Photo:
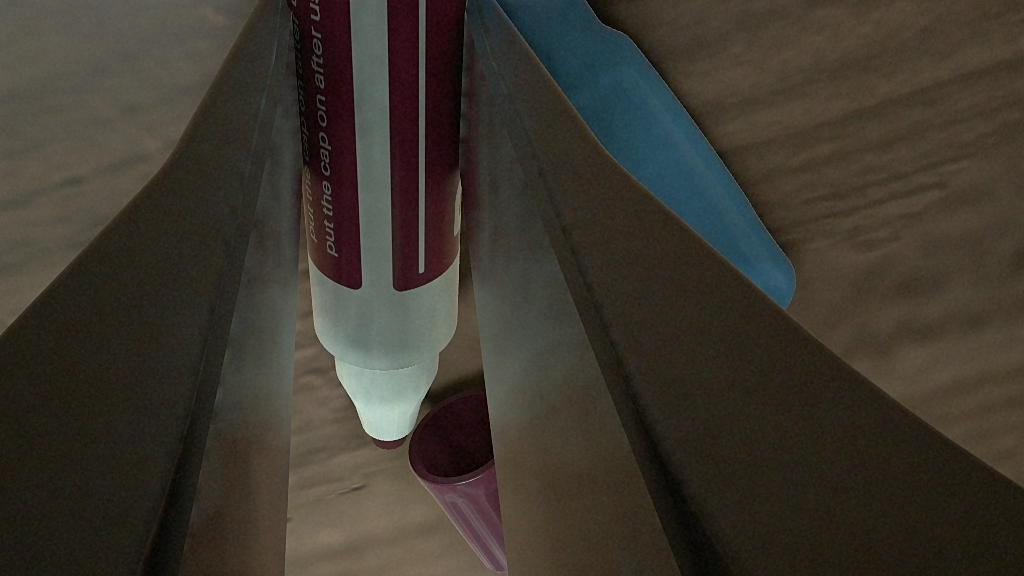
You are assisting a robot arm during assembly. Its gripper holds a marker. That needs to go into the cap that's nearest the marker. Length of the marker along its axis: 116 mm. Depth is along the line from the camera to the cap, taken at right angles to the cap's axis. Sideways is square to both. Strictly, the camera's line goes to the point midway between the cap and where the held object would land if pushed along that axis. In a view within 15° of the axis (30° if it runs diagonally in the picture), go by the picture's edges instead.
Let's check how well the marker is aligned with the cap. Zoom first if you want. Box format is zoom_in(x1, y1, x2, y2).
zoom_in(190, 136, 630, 576)
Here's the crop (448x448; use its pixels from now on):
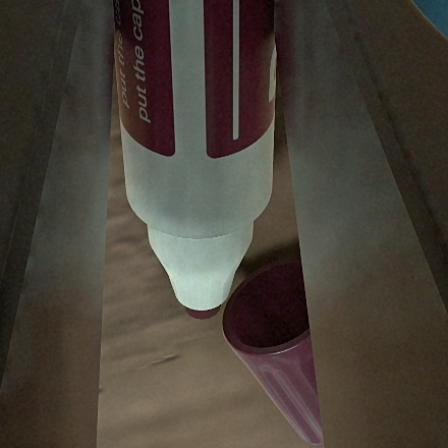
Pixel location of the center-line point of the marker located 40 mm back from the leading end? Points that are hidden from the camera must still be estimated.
x=197, y=84
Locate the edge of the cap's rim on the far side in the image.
x=257, y=275
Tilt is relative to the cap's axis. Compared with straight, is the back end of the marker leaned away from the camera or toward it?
Toward the camera
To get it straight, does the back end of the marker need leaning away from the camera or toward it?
Away from the camera
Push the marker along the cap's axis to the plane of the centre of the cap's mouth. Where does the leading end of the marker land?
x=211, y=324
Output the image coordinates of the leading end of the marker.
x=202, y=312
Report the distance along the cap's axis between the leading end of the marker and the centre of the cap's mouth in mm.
3 mm
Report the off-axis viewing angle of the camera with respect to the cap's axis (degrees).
47 deg
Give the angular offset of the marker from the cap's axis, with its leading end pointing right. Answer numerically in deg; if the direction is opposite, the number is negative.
-20
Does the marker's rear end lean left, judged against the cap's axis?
No
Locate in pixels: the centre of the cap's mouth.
x=278, y=304
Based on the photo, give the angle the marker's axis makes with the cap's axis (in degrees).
25 deg
